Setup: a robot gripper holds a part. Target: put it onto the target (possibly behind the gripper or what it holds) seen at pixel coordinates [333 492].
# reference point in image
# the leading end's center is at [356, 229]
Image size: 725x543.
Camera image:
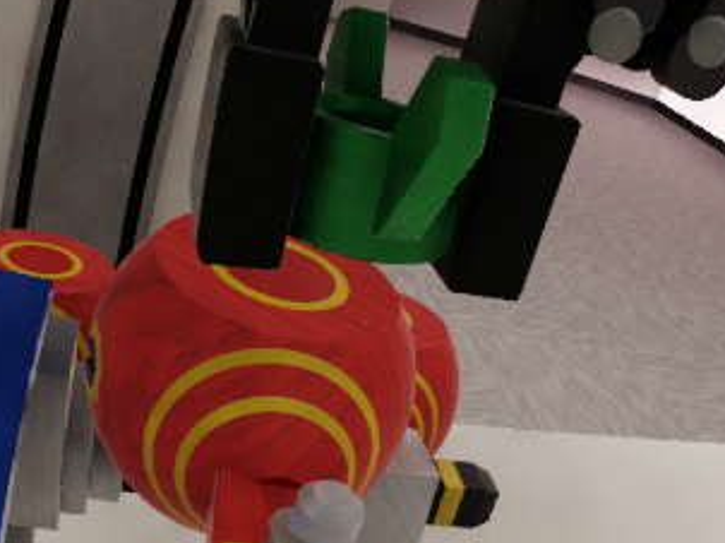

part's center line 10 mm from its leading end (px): [382, 126]
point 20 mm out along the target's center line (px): [385, 314]
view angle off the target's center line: 54.6 degrees
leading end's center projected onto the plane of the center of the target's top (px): [297, 445]

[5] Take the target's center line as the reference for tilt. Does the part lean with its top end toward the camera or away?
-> away

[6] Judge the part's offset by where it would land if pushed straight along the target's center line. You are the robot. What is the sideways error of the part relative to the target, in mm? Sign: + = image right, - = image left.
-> -4.8 mm

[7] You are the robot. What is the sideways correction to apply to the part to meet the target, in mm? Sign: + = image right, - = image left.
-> +4.8 mm

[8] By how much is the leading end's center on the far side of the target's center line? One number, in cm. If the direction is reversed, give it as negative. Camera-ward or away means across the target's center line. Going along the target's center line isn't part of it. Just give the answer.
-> 0.64

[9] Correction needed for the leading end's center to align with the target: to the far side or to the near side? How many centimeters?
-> 0.64 cm to the near side

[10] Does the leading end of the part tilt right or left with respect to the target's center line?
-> right

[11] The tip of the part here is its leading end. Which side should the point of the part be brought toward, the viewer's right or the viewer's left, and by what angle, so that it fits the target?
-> The viewer's left, 3.6°
